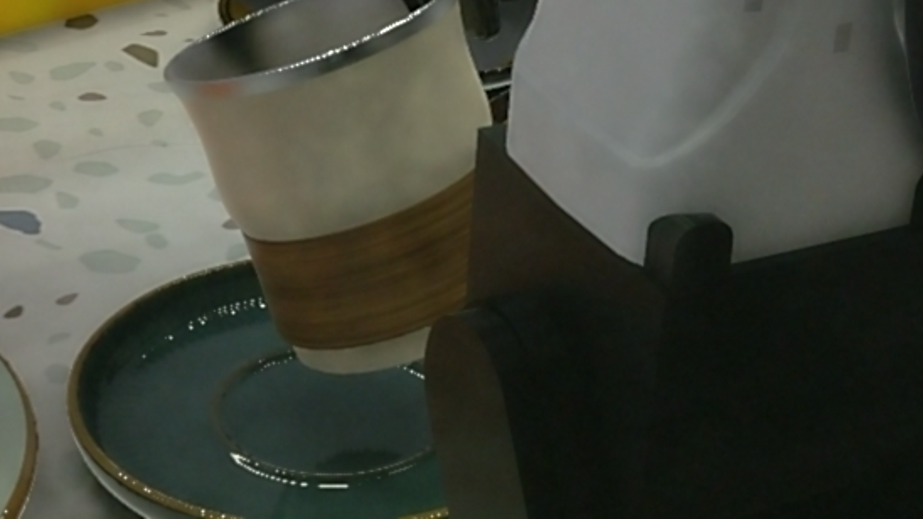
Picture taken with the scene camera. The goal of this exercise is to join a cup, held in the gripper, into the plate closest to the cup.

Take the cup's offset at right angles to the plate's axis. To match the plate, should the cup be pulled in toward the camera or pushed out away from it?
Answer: Pushed out

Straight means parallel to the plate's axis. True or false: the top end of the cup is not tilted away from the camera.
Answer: False

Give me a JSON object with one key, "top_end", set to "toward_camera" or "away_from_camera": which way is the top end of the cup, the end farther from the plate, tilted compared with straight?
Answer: {"top_end": "away_from_camera"}

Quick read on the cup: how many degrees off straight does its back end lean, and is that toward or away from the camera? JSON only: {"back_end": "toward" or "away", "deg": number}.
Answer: {"back_end": "away", "deg": 8}

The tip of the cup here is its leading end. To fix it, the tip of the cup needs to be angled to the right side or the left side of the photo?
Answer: It needs to be angled to the left side.

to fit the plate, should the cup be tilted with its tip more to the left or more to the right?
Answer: left

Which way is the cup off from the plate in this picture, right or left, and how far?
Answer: Right, 20.0 mm

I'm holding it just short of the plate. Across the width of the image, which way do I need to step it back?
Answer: To the left.

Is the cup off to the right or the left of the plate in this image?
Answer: The right
